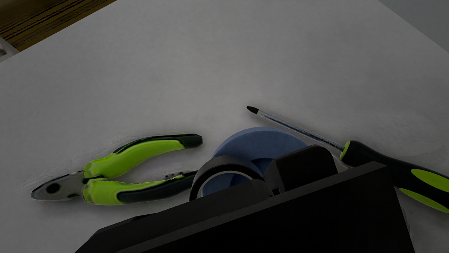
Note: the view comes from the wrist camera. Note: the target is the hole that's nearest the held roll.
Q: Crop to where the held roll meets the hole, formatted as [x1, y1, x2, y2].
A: [140, 23, 370, 253]
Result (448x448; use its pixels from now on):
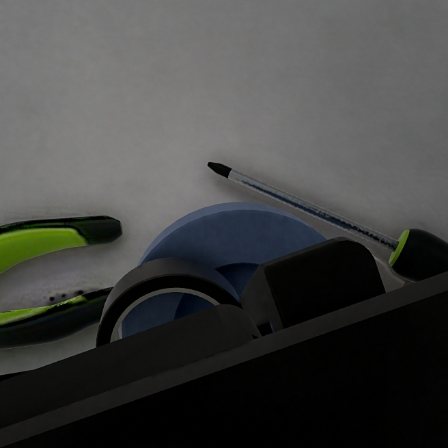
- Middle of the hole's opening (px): [243, 330]
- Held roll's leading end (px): [172, 325]
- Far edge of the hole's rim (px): [249, 395]
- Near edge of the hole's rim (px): [236, 262]
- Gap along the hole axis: 6.5 mm
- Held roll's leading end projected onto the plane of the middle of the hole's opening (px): [173, 318]
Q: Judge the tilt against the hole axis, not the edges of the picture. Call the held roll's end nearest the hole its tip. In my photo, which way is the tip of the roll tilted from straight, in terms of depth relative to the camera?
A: Toward the camera
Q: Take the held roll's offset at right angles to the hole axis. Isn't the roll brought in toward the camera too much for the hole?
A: Yes
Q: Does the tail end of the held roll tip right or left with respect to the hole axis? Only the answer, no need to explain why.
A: Right
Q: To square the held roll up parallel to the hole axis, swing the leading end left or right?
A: Right
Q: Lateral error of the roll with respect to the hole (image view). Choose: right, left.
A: Left
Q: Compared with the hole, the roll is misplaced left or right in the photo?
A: Left
